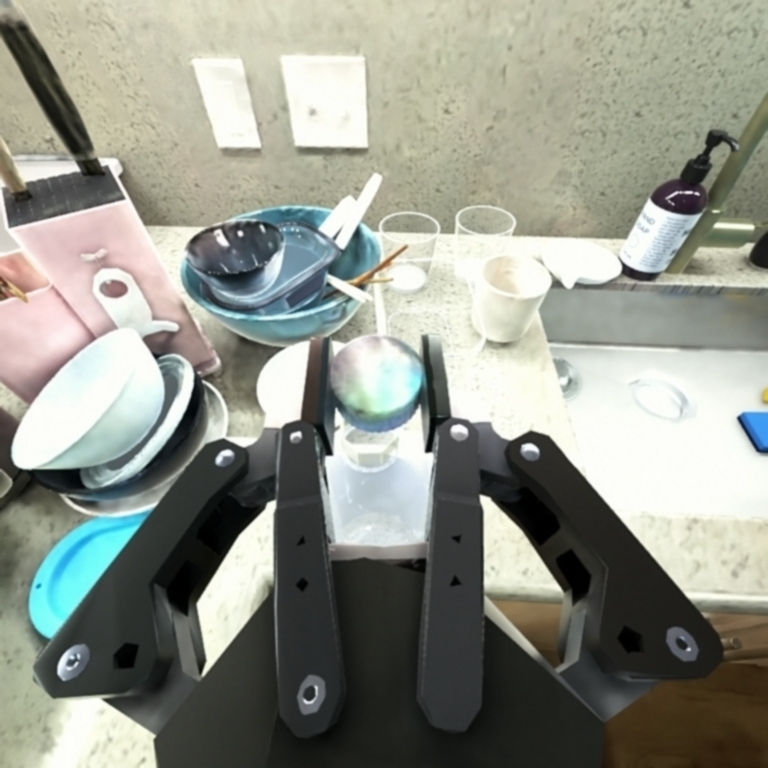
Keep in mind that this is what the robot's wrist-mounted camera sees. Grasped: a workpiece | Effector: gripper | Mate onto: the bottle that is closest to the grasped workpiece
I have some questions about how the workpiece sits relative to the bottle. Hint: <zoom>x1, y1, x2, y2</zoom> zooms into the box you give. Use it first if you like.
<zoom>280, 330, 500, 550</zoom>
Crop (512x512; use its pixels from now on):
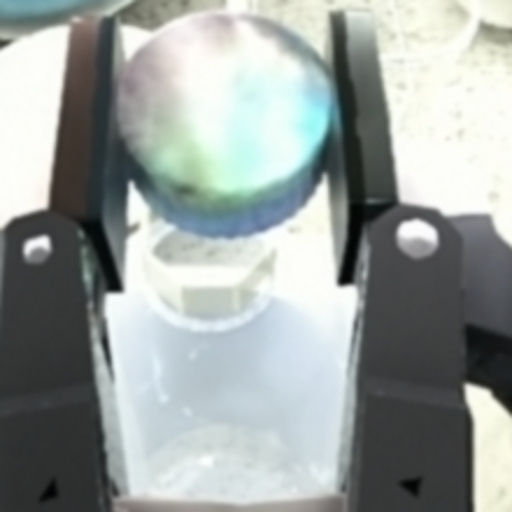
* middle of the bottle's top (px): [207, 225]
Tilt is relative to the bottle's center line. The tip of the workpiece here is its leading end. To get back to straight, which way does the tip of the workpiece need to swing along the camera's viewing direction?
Toward the camera
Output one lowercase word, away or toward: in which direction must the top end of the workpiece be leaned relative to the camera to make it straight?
away
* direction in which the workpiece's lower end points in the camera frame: [-0.01, 0.50, 0.87]
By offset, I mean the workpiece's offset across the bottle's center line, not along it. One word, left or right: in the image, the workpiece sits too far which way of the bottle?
right
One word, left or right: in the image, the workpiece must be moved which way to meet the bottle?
left
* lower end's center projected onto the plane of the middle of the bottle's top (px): [228, 252]
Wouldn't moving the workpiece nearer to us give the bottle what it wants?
No
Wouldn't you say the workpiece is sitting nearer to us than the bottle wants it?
Yes
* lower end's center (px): [226, 144]
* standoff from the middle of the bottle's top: 34.2 mm
